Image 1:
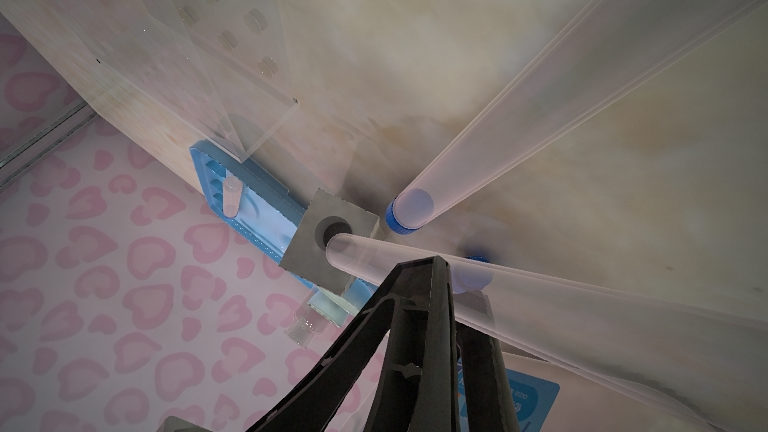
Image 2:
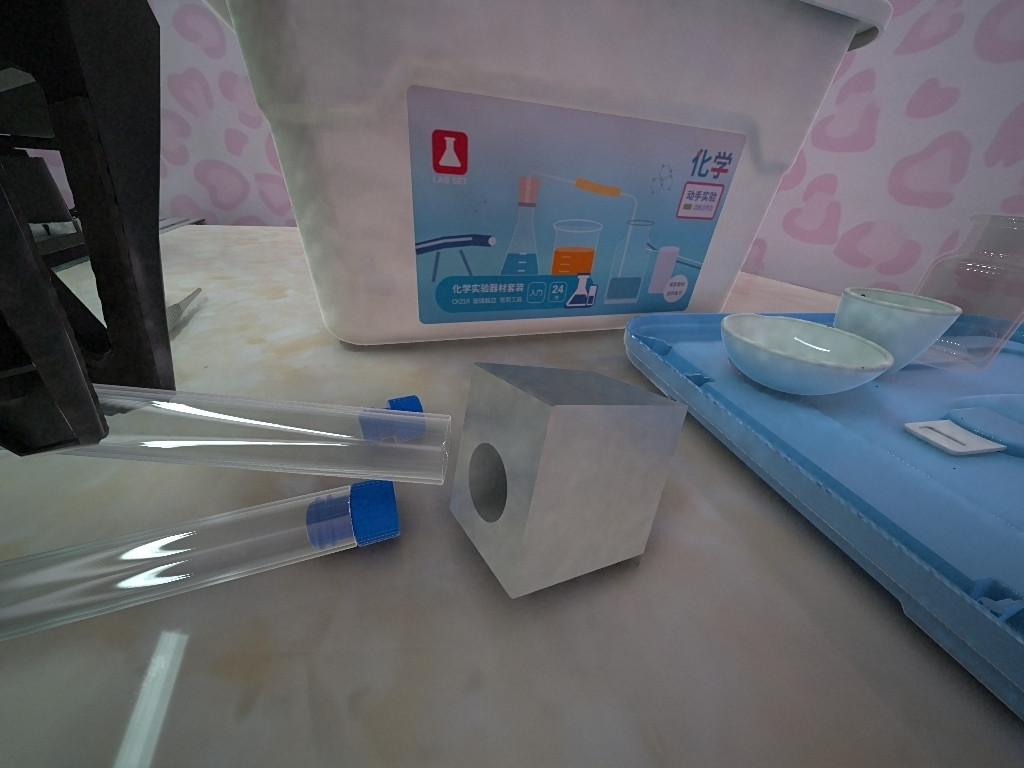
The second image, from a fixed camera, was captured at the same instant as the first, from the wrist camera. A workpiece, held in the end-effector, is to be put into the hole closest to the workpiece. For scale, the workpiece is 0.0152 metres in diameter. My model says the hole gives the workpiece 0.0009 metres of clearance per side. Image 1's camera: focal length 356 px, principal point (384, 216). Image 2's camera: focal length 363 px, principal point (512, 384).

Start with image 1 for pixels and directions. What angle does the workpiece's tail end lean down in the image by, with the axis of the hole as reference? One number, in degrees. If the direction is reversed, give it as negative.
8

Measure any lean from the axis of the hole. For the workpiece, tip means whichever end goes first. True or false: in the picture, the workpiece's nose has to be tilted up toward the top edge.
False

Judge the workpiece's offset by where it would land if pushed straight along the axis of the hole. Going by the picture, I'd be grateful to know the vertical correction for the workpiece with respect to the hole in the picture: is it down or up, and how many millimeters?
Up, 7 mm

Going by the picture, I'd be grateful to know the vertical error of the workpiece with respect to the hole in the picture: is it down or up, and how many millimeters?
Down, 7 mm
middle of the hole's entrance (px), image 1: (333, 234)
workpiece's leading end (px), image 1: (342, 250)
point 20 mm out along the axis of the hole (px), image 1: (327, 230)
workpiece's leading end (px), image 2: (446, 449)
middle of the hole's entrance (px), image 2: (486, 481)
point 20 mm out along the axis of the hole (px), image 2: (393, 493)
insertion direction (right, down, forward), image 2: [0.83, 0.04, 0.55]
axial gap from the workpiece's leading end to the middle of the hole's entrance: 7 mm
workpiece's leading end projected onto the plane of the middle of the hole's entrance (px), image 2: (474, 447)
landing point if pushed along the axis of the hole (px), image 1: (344, 251)
